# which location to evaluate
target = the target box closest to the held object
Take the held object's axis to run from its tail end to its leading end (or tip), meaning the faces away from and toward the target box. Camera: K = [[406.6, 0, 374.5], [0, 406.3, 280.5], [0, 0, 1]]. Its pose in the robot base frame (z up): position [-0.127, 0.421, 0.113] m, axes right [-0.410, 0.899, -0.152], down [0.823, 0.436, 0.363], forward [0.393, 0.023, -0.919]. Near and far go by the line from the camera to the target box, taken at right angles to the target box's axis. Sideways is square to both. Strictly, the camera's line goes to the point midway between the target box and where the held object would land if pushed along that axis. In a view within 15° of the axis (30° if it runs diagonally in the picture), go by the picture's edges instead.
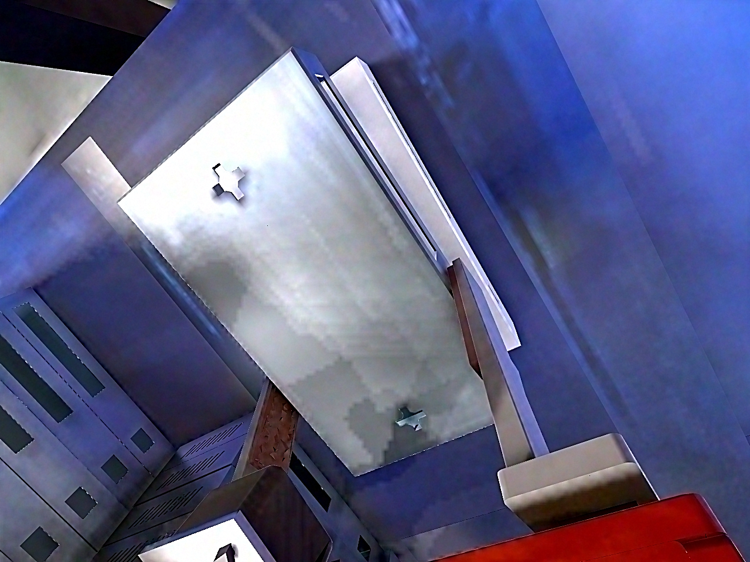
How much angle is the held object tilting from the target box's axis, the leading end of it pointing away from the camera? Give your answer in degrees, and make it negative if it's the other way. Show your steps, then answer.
If it were straight, the held object would be seen about 25° from end-on
It's seen about 27° from end-on
Its tail end leans 27 - 25 = 2° further from the camera, so its leading end points nearer to the camera
So: -2
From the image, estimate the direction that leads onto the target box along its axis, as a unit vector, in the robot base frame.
[0.00, 0.00, -1.00]
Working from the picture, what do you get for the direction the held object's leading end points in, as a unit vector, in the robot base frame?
[-0.03, -0.03, -1.00]
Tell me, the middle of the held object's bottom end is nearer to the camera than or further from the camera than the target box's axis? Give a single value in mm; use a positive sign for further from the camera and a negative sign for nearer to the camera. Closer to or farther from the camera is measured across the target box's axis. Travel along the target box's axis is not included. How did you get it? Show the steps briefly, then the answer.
Leading end at [344, 282], target box at [368, 259]
Gap along the axis ≈ 26.4 mm
Pushed straight on, it lands at [355, 264]
Its miss has a component of 10.4 px further from the camera
Scale that way ≈ 1.77 px/mm
Offset = 10.4 / 1.77 = 5.9 mm
So: 5.9
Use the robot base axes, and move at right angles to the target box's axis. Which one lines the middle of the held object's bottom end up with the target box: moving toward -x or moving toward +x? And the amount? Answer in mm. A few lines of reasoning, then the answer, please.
Move to the right ≈ 4.4 mm, along [0.07, 1.00, 0.00]
Move further from the camera ≈ -5.9 mm, along [1.00, -0.07, 0.00]
x: 4.4 × 0.07 + -5.9 × 1.0 = -5.6 mm
So: -x, 5.6 mm
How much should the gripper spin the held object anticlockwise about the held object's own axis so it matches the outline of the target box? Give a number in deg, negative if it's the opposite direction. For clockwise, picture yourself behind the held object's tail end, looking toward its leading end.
-2
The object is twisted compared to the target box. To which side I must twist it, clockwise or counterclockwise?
Clockwise
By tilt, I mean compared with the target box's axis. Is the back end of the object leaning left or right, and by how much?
Right, 2°
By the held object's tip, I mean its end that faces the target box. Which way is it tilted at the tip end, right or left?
left
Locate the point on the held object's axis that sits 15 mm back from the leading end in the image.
[337, 296]
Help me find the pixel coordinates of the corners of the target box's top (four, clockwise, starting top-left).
[206, 168], [356, 54], [522, 346], [376, 407]
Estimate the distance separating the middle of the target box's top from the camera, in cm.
21.2 cm
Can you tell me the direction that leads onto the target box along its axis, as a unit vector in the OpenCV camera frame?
[0.15, -0.36, 0.92]
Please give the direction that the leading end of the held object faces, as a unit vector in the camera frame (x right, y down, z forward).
[0.14, -0.40, 0.90]
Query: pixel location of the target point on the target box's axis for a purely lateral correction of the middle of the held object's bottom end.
[358, 277]
